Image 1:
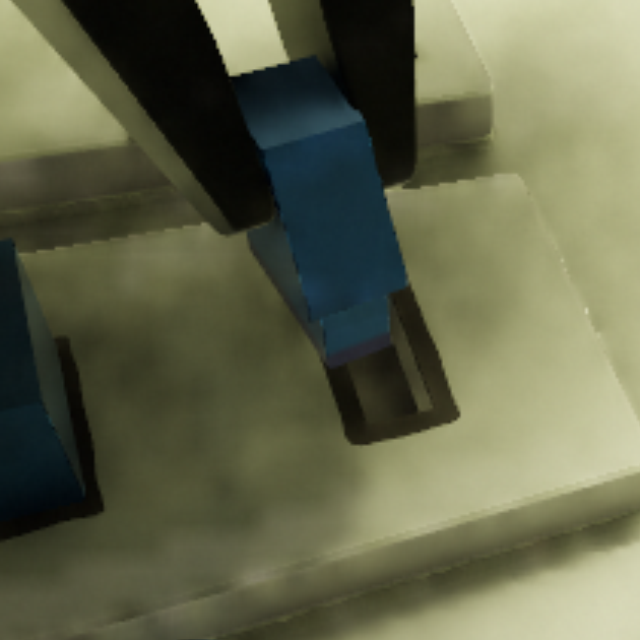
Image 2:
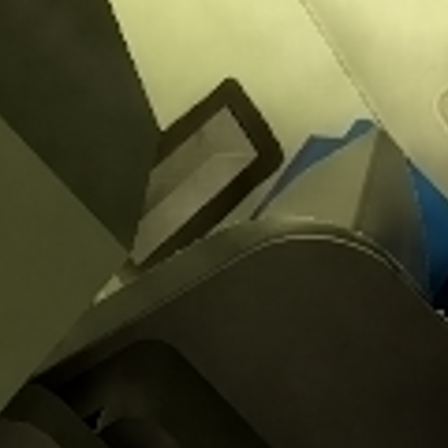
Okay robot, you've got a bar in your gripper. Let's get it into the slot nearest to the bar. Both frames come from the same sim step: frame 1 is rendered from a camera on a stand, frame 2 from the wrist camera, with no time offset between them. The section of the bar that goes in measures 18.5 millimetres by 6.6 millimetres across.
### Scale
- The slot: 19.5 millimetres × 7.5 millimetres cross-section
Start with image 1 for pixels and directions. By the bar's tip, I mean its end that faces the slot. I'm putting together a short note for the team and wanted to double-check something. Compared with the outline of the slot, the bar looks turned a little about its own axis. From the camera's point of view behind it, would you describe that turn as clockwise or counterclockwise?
Counterclockwise
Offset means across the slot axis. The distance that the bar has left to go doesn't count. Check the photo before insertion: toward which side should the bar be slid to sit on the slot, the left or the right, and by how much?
The right, 5 mm
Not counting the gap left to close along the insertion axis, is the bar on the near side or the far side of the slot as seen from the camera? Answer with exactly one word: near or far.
near
